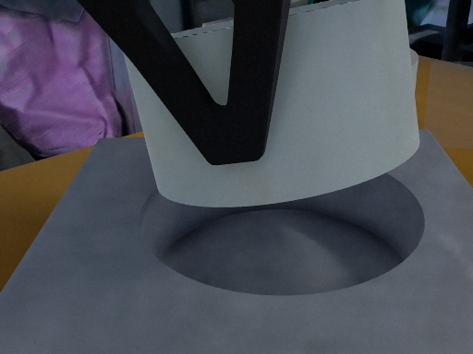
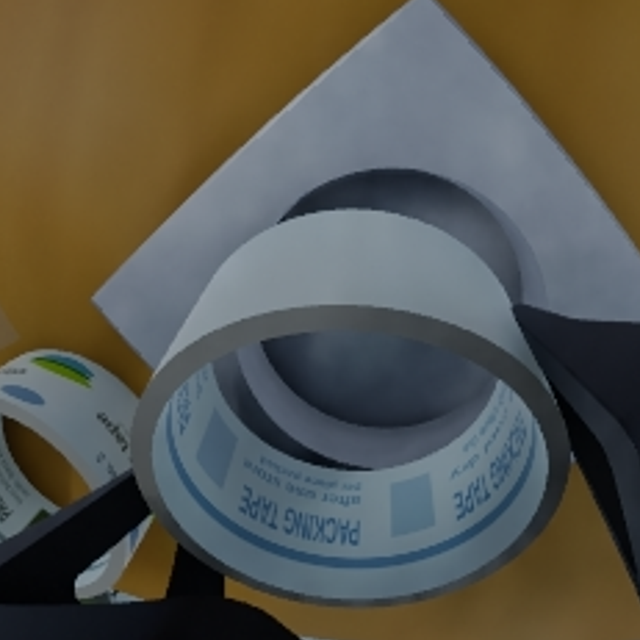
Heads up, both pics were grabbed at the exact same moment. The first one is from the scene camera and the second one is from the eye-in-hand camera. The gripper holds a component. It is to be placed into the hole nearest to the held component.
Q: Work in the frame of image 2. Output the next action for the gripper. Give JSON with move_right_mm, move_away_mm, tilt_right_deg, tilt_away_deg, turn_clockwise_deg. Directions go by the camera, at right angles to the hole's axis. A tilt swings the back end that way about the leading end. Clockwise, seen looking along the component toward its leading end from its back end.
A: {"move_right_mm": 10.5, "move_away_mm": -5.5, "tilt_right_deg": 1, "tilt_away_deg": -13, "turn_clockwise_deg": 0}

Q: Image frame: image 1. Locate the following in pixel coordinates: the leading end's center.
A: (284, 156)

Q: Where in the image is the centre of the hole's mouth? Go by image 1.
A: (279, 206)

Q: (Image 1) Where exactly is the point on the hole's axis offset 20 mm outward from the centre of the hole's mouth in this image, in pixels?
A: (278, 149)

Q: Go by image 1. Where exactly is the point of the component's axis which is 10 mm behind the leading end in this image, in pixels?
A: (278, 127)

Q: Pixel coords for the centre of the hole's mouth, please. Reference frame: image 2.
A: (393, 331)

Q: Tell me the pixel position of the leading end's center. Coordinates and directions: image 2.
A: (355, 367)

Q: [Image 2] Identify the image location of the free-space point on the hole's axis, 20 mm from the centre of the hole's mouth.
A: (397, 356)

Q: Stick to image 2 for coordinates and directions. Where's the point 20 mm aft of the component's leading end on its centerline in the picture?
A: (352, 417)

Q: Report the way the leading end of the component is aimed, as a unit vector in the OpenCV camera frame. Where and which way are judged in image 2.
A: [0.02, -0.34, 0.94]

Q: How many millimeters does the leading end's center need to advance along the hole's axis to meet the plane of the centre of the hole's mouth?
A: 12 mm

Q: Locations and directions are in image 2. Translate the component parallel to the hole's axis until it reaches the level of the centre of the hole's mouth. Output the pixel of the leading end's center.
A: (355, 351)

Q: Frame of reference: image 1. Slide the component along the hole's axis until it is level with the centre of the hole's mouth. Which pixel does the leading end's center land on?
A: (284, 189)

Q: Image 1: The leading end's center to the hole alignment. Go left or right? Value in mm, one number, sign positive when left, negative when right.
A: 2

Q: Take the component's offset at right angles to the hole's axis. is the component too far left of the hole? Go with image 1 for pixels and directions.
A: no
